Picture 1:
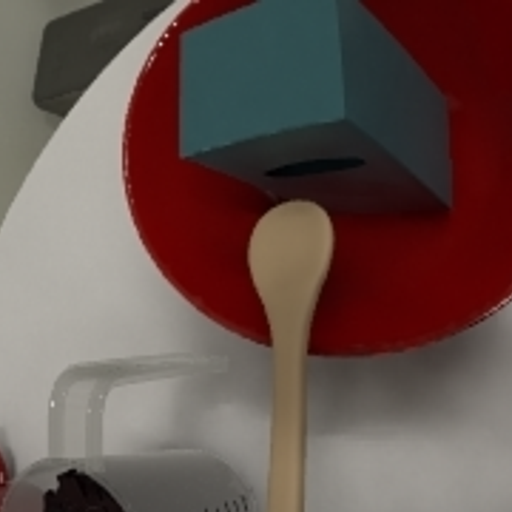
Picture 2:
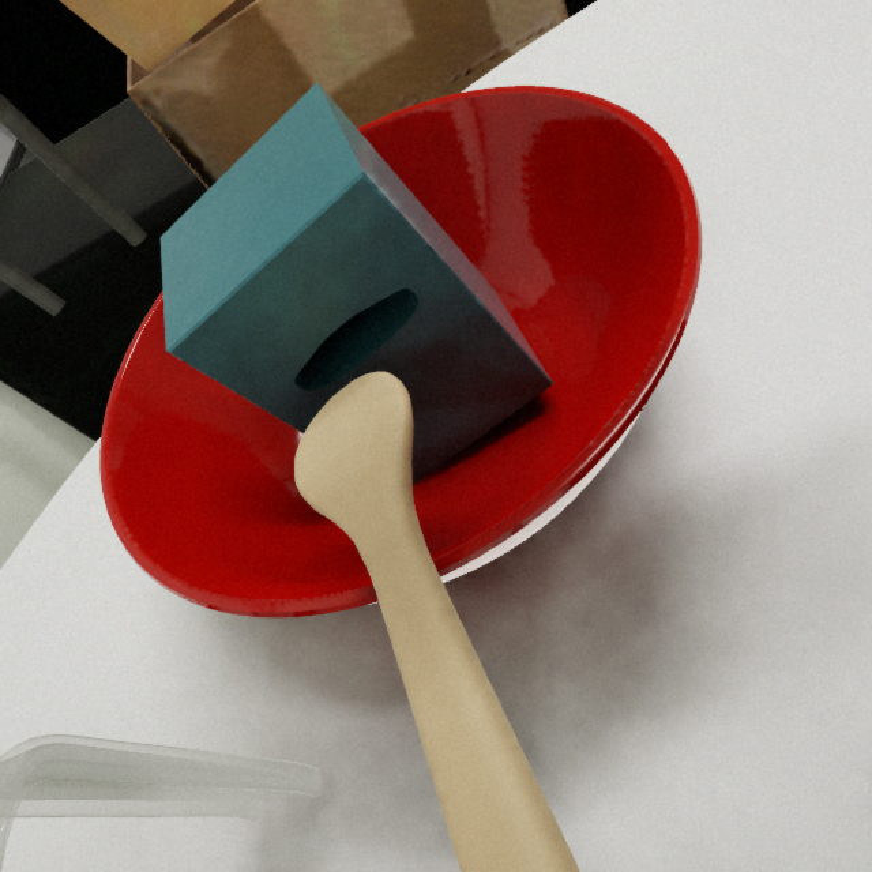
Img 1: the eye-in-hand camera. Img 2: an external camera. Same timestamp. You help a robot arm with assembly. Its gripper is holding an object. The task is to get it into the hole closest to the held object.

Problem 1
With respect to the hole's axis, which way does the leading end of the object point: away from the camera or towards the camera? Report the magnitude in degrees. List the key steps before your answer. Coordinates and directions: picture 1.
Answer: If it were straight, the object would be seen about 74° from end-on
It's seen about 61° from end-on
Its back end leans 74 - 61 = 13° towards the camera, so its leading end points away from the camera
Answer: away, 13°
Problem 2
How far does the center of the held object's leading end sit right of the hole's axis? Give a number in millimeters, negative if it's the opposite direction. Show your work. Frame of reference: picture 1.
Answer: Leading end at [288, 204], hole at [312, 167]
Gap along the axis ≈ 11.0 mm
Pushed straight in, it lands at [288, 172]
Its miss has a component of 24.5 px left
Scale that way ≈ 3.32 px/mm
Offset = 24.5 / 3.32 = 7.4 mm
Answer: -7.4
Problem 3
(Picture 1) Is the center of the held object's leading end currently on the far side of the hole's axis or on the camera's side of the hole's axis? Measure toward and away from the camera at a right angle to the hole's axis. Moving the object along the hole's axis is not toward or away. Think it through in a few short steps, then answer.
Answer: Picture 1: leading end at [288, 204], hole at [312, 167]
Picture 2: leading end at [336, 400], hole at [355, 341]
Let g be the gap along the axis, d the offset away from picture 1's camera, and s the offset to the right in picture 1
s ≈ -7.4 mm
In picture 1 it looks 12.2 mm out along the axis: 0.94 g + 0.35 d + 0.01 s = 12.2
In picture 2 it looks 10.6 mm out along the axis: 0.64 g + 0.76 d + 0.1 s = 10.6
Solving: g = 10.9 mm, d = 5.7 mm
Answer: far side
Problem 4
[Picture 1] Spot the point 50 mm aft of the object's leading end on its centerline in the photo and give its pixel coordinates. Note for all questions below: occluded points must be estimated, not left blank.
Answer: [290, 357]
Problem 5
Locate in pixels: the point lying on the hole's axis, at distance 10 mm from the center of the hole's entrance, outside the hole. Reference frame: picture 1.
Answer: [313, 197]
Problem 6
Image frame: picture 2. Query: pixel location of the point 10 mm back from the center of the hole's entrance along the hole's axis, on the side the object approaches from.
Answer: [365, 370]
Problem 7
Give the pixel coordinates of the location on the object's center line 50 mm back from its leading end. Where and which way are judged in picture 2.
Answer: [397, 557]
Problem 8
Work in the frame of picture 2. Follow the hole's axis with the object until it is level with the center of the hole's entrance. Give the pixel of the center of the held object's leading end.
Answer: [326, 367]
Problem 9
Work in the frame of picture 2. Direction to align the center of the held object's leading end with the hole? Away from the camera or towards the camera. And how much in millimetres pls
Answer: towards, 4.9 mm
